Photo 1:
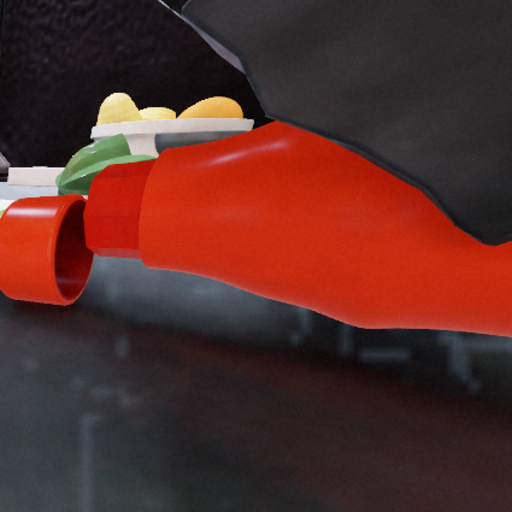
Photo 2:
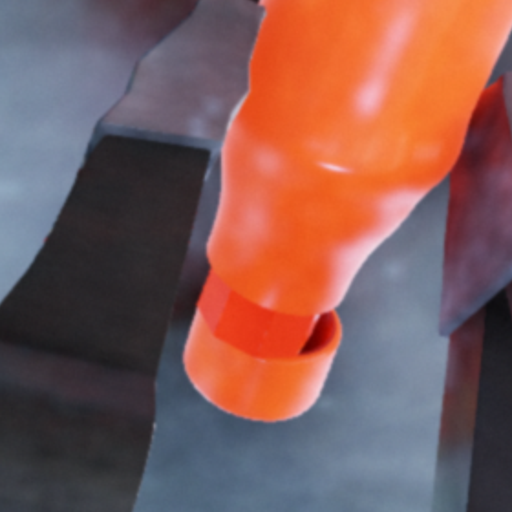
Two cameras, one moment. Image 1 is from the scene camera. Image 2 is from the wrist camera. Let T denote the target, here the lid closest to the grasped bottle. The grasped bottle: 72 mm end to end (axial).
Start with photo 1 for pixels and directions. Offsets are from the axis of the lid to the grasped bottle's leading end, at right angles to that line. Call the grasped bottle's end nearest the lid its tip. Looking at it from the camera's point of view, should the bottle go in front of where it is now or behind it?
front

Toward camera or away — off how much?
3.0 mm away from the camera.

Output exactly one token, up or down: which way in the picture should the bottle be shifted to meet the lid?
down

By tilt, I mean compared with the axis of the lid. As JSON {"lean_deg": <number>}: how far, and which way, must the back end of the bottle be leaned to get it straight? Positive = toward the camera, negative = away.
{"lean_deg": -4}
